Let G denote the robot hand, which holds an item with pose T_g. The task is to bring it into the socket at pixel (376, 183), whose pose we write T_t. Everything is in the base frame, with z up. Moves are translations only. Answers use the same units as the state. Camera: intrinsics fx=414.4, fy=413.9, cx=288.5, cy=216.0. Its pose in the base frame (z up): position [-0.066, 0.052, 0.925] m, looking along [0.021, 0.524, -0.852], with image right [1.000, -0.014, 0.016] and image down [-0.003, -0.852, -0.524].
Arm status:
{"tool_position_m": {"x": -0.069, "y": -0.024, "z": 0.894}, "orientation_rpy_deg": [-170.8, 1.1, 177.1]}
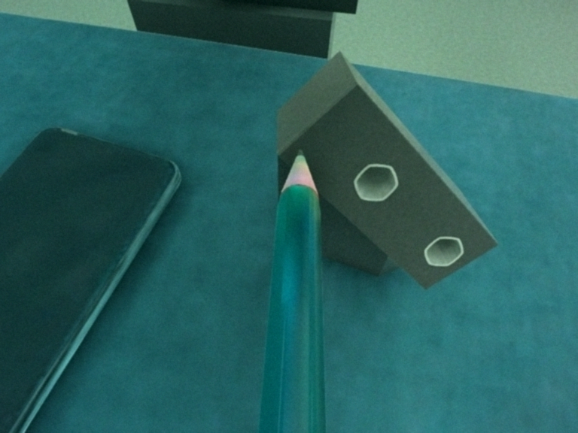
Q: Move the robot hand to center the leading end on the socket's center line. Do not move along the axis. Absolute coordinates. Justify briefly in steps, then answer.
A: Now at {"x": -0.069, "y": -0.024, "z": 0.894}
Move by {"x": 0.019, "y": -0.005, "z": -0.011}
x: -0.069 + 0.019 = -0.050
y: -0.024 - 0.005 = -0.029
z: 0.894 - 0.011 = 0.883
Answer: {"x": -0.050, "y": -0.029, "z": 0.883}
